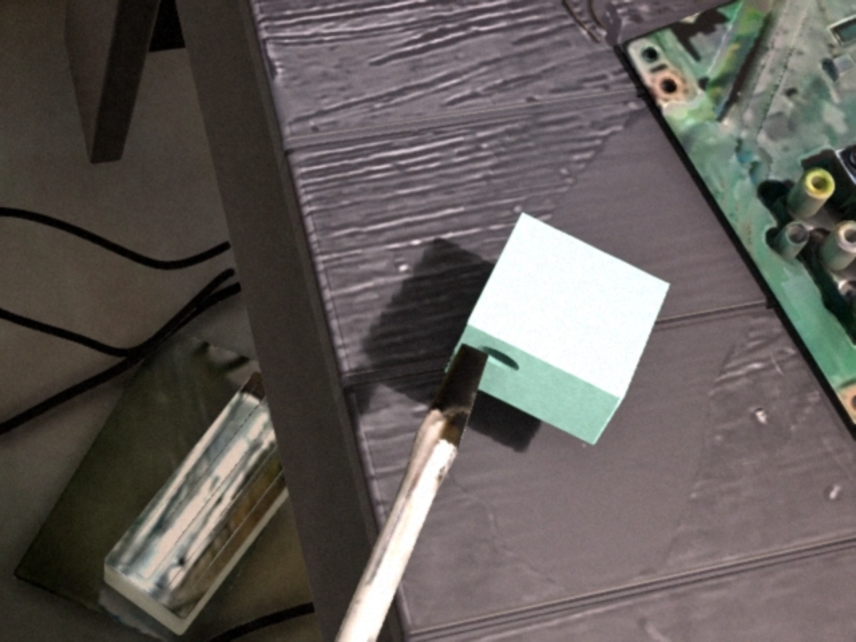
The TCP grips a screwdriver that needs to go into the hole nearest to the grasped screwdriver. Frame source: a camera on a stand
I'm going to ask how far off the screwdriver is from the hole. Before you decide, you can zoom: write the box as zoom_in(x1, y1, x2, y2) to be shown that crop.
zoom_in(430, 300, 580, 450)
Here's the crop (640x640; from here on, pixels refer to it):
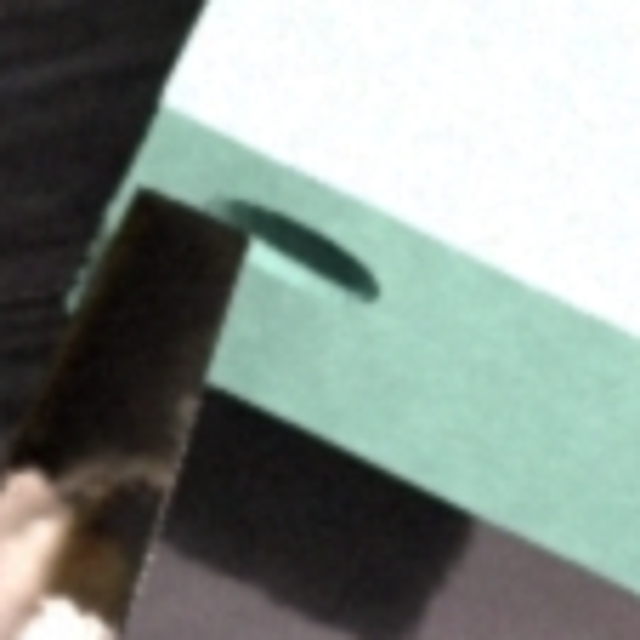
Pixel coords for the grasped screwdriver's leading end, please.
[194, 212]
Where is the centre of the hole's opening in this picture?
[290, 250]
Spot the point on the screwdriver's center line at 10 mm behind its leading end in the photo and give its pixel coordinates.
[128, 375]
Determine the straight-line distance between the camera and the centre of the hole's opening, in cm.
37.4 cm
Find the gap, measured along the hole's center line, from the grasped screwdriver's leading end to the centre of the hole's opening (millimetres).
3.0 mm
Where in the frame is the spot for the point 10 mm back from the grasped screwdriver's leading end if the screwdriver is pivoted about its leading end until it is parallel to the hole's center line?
[122, 358]
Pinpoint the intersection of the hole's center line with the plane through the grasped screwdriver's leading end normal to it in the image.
[270, 293]
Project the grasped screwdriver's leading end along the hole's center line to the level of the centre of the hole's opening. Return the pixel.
[215, 169]
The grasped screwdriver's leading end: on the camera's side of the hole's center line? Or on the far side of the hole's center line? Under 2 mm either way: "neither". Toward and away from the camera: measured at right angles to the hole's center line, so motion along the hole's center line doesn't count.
camera's side
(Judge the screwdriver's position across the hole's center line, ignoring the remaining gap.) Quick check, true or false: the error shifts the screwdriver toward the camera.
True
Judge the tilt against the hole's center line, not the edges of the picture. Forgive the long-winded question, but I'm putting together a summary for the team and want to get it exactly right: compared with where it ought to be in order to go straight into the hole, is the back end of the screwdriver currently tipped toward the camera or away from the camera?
Away
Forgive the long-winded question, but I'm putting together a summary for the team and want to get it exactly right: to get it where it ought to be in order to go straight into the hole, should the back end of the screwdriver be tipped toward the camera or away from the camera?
Toward
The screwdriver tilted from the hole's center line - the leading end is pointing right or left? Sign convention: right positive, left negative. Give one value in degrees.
-3
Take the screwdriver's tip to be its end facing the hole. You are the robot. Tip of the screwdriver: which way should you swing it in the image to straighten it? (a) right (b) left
a
